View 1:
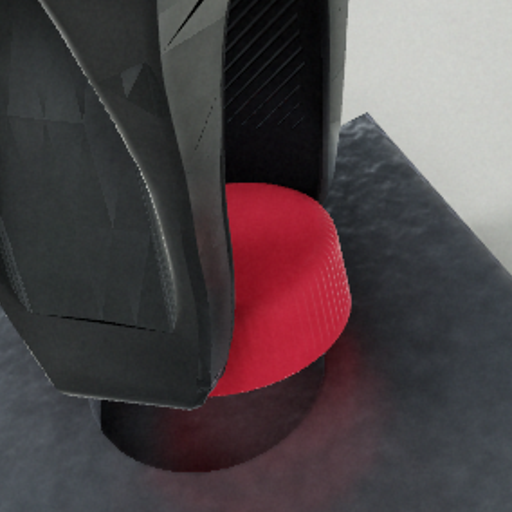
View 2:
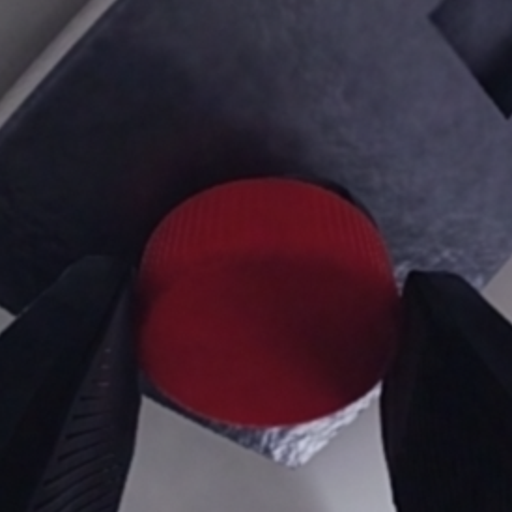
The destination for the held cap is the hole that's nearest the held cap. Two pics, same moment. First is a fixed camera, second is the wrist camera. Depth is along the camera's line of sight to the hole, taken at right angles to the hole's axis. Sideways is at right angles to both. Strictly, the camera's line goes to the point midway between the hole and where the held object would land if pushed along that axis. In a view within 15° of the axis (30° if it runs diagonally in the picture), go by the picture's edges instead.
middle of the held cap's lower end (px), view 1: [232, 319]
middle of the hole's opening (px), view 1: [205, 367]
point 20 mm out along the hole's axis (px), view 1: [174, 271]
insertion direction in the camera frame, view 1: [0.14, 0.63, 0.76]
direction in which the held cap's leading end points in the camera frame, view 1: [0.18, 0.82, 0.54]
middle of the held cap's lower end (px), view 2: [265, 284]
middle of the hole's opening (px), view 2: [278, 280]
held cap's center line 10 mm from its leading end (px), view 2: [267, 341]
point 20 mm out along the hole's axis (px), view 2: [335, 370]
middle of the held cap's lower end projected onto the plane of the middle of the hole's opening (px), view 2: [251, 260]
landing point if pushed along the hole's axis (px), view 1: [241, 347]
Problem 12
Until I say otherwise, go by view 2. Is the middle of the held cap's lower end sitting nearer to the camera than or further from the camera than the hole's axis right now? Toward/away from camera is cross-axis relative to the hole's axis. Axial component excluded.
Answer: nearer
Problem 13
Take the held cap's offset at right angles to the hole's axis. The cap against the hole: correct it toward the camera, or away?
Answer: away
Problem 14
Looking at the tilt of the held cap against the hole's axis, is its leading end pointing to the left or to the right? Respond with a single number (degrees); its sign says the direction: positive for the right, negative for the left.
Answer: 17
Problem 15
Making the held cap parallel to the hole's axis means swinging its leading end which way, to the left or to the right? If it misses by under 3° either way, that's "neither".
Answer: left
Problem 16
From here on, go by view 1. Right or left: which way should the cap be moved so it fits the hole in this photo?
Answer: left
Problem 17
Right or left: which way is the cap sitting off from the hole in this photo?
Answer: right
